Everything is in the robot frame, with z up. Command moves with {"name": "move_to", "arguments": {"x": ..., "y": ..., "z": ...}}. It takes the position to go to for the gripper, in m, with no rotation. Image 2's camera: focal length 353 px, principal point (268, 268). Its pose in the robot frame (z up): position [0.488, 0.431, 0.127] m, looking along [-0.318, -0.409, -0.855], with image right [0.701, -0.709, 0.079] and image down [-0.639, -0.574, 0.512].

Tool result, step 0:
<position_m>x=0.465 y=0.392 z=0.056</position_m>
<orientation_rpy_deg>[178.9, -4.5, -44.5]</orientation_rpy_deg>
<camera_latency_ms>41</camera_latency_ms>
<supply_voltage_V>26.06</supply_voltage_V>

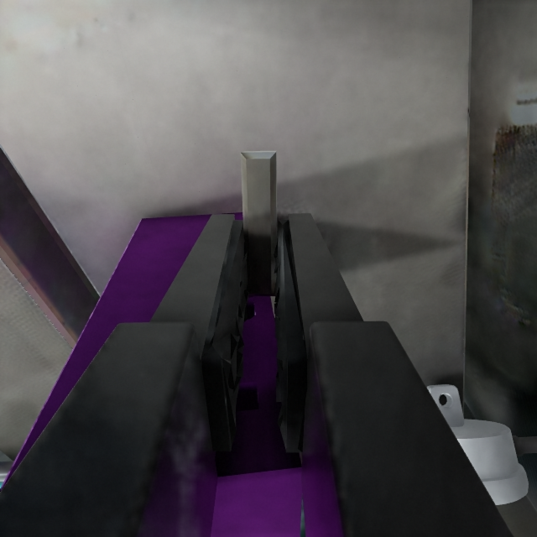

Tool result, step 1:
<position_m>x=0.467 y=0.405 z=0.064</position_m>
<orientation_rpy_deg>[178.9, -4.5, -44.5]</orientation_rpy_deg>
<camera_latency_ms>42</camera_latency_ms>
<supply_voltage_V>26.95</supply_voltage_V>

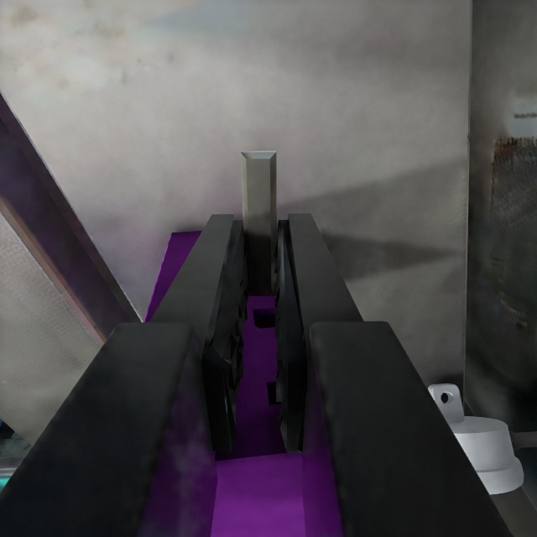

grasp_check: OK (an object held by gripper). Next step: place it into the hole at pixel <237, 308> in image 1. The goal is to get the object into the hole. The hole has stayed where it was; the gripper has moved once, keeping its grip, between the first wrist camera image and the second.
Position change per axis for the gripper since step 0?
x=0.002 y=0.013 z=0.008
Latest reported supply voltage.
26.95 V
